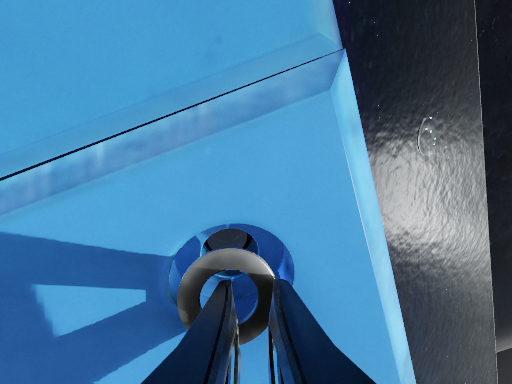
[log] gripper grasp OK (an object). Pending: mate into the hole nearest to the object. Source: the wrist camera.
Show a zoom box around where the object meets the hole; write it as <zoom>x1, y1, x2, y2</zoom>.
<zoom>120, 140, 360, 380</zoom>
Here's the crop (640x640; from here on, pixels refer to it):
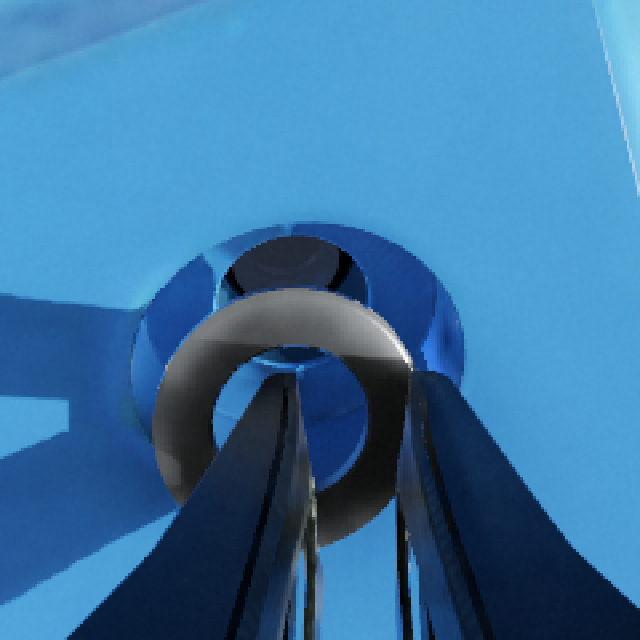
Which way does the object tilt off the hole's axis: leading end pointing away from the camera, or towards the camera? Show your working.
If it were straight, the object would be seen about 39° from end-on
It's seen about 22° from end-on
Its back end leans 39 - 22 = 17° towards the camera, so its leading end points away from the camera
=> away
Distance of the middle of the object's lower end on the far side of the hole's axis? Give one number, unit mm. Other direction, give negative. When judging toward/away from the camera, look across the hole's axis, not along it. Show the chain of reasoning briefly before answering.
Leading end at (290, 414), hole at (301, 372)
Gap along the axis ≈ 7.2 mm
Pushed straight in, it lands at (286, 375)
Its miss has a component of 1.4 px away from the camera
Scale that way ≈ 6.87 px/mm
Offset = 1.4 / 6.87 = 0.2 mm
=> 0.2
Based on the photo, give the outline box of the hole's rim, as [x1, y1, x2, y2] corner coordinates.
[131, 225, 463, 501]
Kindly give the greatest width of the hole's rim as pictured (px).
332 px
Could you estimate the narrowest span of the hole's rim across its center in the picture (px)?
272 px
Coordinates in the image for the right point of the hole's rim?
(463, 351)
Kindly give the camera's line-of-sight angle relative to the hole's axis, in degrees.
37 deg
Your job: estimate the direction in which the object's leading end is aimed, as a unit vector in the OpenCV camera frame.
[-0.16, -0.07, 0.99]
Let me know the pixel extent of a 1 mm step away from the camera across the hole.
6.9
